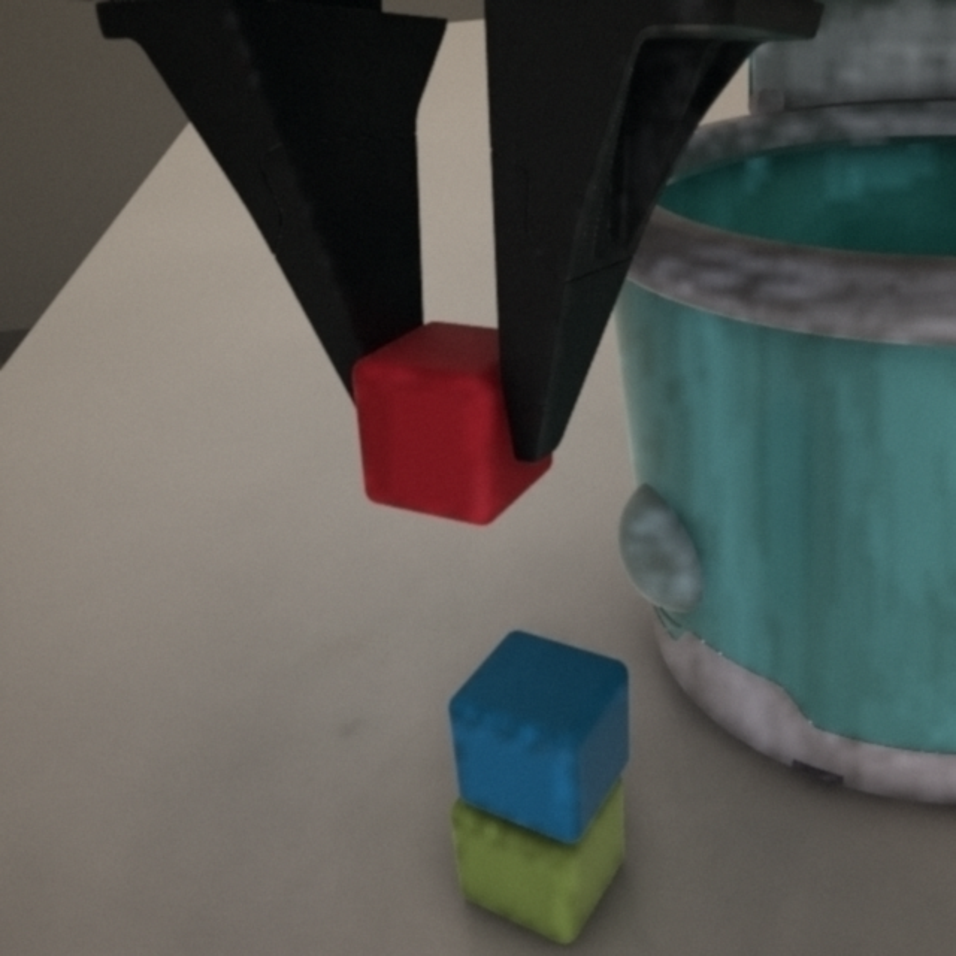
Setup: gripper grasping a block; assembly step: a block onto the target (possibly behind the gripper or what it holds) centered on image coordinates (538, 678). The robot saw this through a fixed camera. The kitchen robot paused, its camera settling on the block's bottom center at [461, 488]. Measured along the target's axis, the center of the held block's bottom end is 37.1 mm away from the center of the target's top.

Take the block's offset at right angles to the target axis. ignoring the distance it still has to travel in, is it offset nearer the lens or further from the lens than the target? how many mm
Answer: further from the lens, 8.3 mm

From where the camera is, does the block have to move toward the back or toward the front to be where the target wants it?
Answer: front

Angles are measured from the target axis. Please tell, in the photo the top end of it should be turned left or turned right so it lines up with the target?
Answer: left

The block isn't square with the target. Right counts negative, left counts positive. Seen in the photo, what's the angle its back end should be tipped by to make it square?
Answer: 2°
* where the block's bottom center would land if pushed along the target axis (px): [478, 655]
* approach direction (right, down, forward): [0.08, 0.87, 0.49]

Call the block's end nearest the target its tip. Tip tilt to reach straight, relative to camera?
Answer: 4° away from the camera.

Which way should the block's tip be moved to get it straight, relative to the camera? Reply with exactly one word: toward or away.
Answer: away
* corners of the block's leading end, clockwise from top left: [362, 506], [438, 449], [556, 470], [488, 533]
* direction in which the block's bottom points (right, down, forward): [0.05, 0.90, 0.43]
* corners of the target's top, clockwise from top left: [512, 623], [629, 658], [569, 742], [445, 698]

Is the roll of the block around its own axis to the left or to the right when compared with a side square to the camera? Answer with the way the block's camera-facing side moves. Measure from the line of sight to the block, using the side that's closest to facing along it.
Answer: left
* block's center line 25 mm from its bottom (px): [453, 351]

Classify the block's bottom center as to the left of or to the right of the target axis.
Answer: left

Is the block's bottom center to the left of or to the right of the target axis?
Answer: left

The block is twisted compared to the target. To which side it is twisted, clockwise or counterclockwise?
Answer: Counterclockwise

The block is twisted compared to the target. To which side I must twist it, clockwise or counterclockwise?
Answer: Clockwise
